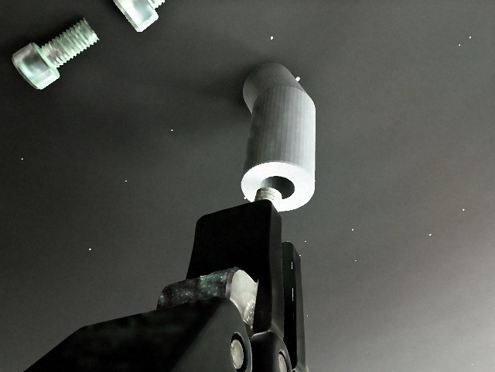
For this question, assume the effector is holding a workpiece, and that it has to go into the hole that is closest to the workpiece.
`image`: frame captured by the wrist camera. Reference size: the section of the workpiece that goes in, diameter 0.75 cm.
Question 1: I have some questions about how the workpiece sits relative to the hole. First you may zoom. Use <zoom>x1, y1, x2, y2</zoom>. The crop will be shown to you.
<zoom>220, 140, 320, 240</zoom>
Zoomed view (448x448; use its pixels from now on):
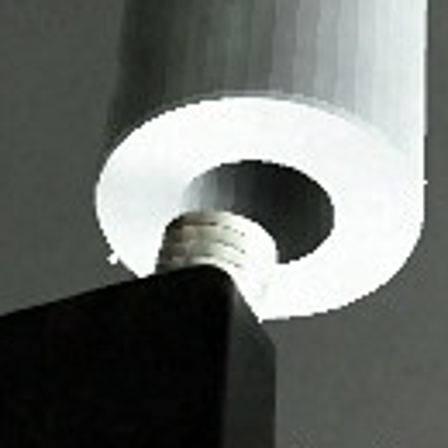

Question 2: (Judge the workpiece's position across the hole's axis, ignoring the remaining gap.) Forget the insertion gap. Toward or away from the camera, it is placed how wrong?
Too much toward the camera

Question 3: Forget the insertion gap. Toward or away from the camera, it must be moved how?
Away from the camera

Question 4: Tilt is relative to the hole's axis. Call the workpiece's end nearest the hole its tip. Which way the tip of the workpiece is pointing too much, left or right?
It points too much to the right.

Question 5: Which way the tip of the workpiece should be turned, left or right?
It should be turned to the left.

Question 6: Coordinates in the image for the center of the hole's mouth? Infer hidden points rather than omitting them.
(256, 214)

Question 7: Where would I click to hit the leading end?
(219, 247)

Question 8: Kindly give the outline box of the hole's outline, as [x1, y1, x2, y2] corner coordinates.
[178, 159, 335, 266]

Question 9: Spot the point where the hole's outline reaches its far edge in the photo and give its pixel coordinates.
(251, 265)

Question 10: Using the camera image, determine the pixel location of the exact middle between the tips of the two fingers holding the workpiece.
(135, 420)

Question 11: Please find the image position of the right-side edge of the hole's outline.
(335, 221)

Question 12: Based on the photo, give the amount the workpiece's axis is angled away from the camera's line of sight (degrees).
53.7

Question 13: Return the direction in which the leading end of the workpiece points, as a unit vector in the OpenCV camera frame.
[0.23, -0.77, 0.60]

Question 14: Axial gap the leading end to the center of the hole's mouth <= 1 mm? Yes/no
No

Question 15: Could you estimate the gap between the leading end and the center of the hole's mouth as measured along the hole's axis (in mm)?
5.0

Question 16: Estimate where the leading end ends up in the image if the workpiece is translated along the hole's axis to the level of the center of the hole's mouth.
(225, 190)
